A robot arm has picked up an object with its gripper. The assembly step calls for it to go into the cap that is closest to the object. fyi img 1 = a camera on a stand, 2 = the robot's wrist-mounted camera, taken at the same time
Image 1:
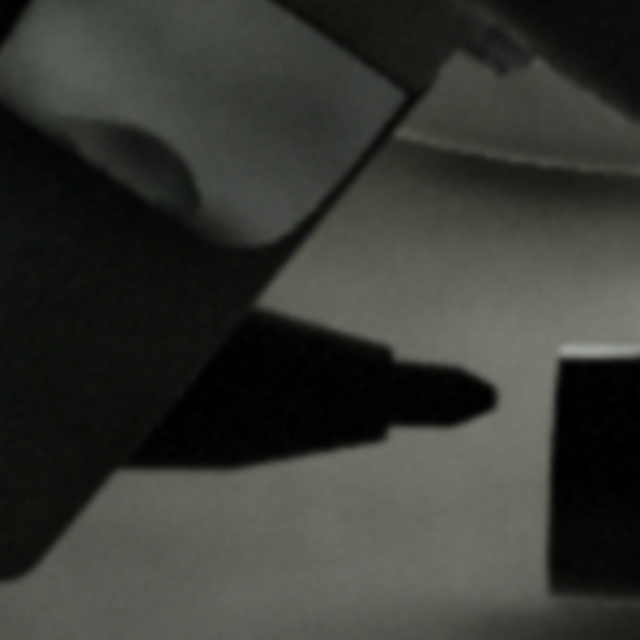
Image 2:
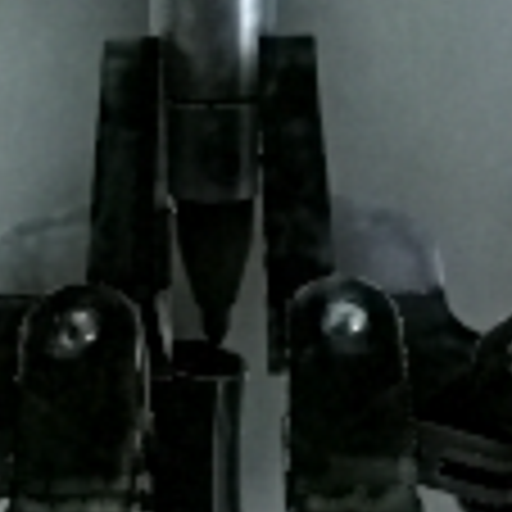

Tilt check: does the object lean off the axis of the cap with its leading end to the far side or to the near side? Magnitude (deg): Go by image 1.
far side, 13°
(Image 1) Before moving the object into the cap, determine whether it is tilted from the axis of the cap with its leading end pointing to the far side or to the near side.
far side
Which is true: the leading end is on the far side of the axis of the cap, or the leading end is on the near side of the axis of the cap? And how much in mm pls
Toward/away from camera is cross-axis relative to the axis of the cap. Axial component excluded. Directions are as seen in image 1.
far side, 0.6 mm
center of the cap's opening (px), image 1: (556, 472)
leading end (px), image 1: (499, 398)
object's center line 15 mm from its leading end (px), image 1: (248, 384)
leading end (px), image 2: (215, 345)
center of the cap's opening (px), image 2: (193, 357)
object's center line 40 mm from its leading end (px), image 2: (213, 61)
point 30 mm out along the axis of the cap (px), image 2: (234, 152)
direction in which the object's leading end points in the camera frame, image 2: [0.01, 0.95, 0.32]
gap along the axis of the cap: 3.8 mm
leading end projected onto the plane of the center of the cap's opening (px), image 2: (210, 370)
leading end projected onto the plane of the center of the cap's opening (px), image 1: (560, 400)
